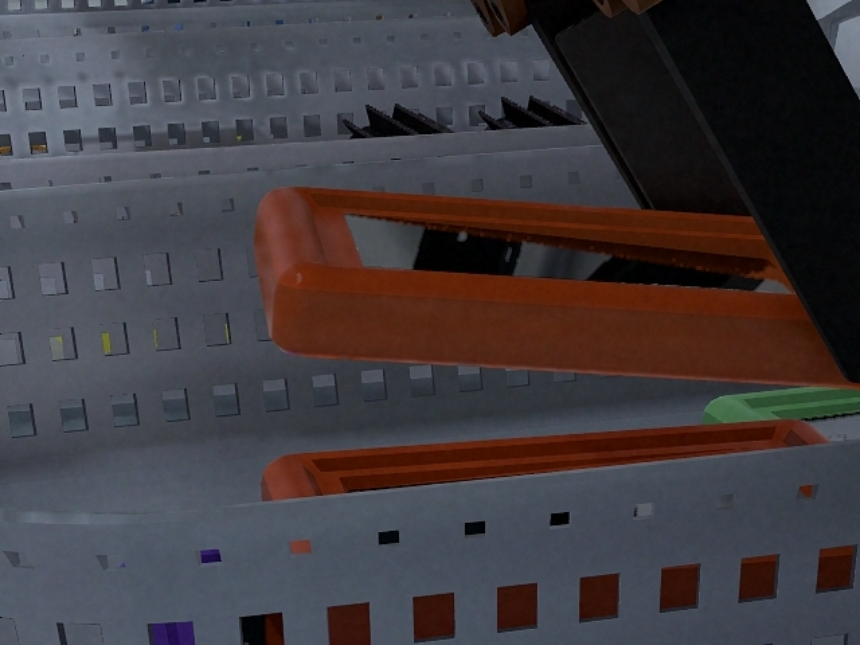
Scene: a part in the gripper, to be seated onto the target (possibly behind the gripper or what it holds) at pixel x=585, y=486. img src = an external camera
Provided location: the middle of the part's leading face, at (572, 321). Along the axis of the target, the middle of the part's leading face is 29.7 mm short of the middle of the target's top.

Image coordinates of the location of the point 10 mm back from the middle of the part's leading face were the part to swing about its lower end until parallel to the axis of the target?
(572, 263)
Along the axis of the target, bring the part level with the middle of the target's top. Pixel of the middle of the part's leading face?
(575, 491)
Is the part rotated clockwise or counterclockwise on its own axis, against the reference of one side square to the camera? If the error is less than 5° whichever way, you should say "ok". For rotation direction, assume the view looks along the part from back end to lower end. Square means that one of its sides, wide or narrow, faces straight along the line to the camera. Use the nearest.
counterclockwise
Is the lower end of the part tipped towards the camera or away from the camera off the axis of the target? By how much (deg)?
towards, 1°
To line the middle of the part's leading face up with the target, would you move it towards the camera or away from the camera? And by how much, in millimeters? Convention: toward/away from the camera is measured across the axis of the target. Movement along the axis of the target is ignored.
away, 2.6 mm
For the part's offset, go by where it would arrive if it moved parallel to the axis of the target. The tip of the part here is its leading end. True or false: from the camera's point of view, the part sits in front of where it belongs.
True
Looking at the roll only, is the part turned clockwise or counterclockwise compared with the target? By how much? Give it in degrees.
clockwise, 4°
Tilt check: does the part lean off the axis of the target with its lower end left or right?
left
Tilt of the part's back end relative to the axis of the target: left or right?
right
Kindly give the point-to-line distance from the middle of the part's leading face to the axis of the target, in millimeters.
3.2 mm
